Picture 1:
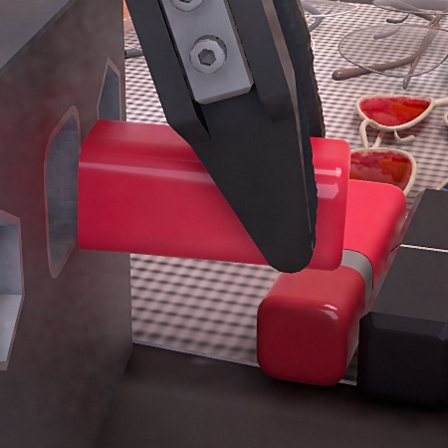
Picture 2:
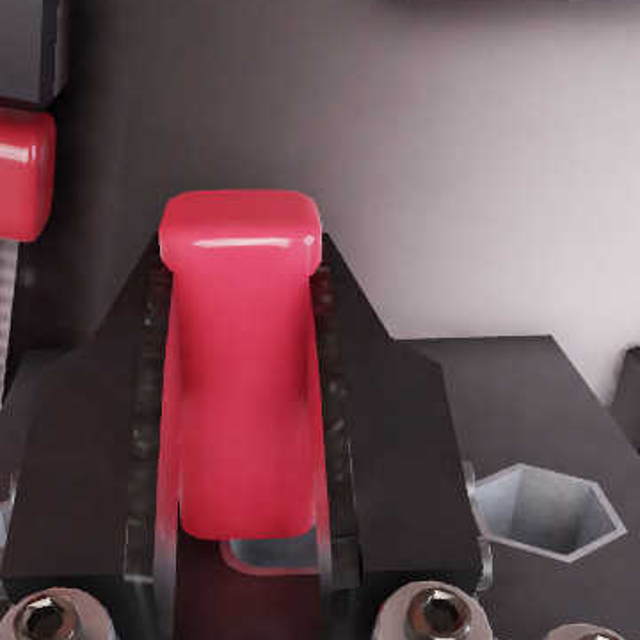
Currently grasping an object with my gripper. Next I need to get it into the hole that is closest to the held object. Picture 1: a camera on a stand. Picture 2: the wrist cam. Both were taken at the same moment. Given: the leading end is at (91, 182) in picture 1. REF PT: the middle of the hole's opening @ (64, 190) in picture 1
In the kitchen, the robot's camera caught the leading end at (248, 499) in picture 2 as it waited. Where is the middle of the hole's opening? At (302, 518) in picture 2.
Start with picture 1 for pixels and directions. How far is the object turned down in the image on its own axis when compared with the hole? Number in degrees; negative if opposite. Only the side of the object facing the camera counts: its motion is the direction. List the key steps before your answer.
Across its leading end, its midline runs from (90, 235) to (91, 128)
Matched to the hole, that would run from (90, 235) to (91, 129)
So it's rolled about 2° up in the image
Answer: -2
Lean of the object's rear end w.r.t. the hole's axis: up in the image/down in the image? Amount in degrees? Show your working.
Leading end at (91, 182)
30 mm back along its center line: (257, 197)
If it were straight, that would be at (257, 190)
The difference has a component of 6.8 px down in the image
At about 5.6 px/mm, that's 6.8 / 5.6 = 1.2 mm
Its rear end leans asin(1.2 / 30) = 2° that way, so its leading end points up in the image
Answer: down, 2°
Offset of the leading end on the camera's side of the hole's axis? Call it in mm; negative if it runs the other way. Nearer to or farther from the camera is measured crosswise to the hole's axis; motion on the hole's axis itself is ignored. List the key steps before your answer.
Picture 1: leading end at (91, 182), hole at (64, 190)
Picture 2: leading end at (248, 499), hole at (302, 518)
Let g be the gap along the axis, d the offset away from picture 1's camera, and s the offset downward in picture 1
s ≈ -1.5 mm
In picture 1 it looks 4.6 mm out along the axis: 0.97 g + 0.23 d = 4.6
In picture 2 it looks -8.6 mm across the axis (right is positive): -0.95 d + 0.31 s = -8.6
Solving: g = 2.7 mm, d = 8.6 mm
Answer: -8.6
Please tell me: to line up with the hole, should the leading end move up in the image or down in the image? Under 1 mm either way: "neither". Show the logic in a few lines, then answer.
Leading end at (91, 182), hole at (64, 190)
Gap along the axis ≈ 2.7 mm
Pushed straight in, it lands at (76, 182)
Its miss has a component of 8.5 px up in the image
Scale that way ≈ 5.68 px/mm
Offset = 8.5 / 5.68 = 1.5 mm
Answer: down
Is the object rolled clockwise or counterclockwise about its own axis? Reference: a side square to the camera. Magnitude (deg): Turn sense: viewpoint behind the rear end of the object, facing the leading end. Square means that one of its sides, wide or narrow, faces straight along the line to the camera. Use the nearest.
counterclockwise, 21°
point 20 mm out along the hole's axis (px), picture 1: (179, 195)
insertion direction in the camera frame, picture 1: [-1.00, -0.04, 0.05]
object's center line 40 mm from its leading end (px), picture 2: (241, 251)
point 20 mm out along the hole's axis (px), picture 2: (304, 409)
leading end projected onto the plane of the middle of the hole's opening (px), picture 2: (248, 513)
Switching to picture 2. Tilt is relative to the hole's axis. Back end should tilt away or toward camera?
toward
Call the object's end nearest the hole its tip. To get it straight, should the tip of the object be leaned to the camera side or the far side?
Lean it 2° to the far side.
